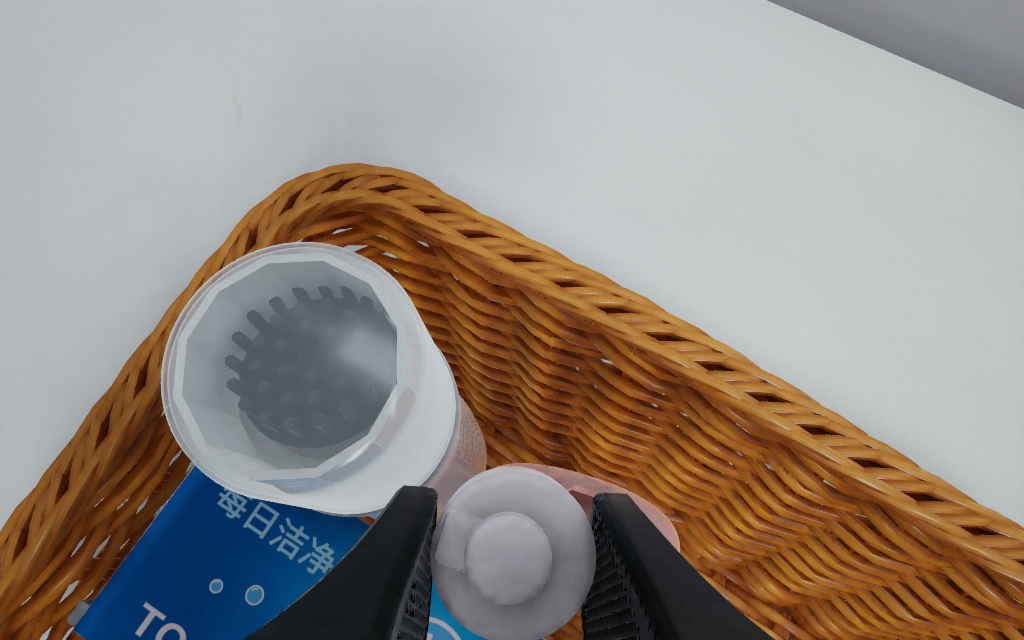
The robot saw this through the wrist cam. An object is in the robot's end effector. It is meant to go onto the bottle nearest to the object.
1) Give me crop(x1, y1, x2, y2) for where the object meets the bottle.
crop(330, 210, 760, 640)
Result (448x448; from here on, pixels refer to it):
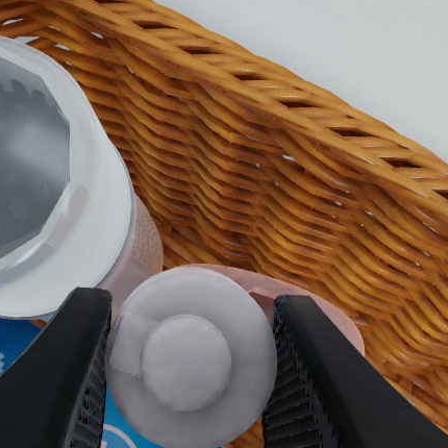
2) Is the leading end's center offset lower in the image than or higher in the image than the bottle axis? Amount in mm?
Lower, 1.6 mm
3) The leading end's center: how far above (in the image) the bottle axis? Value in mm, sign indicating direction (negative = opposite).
-1.6
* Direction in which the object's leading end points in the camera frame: [-0.03, 0.14, 0.99]
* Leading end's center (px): [188, 345]
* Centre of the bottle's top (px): [261, 335]
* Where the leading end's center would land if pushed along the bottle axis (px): [190, 344]
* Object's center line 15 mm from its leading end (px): [191, 362]
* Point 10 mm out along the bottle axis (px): [265, 335]
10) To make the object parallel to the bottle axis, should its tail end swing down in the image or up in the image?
Up
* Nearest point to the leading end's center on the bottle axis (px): [267, 334]
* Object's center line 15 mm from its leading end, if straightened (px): [186, 345]
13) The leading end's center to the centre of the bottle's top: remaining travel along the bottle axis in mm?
Can't tell exactly when looking along the axis: about 5 to 20 mm. A look from the side would settle it.
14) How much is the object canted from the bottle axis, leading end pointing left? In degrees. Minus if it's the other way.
3
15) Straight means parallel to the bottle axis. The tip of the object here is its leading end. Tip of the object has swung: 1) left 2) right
1
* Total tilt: 9°
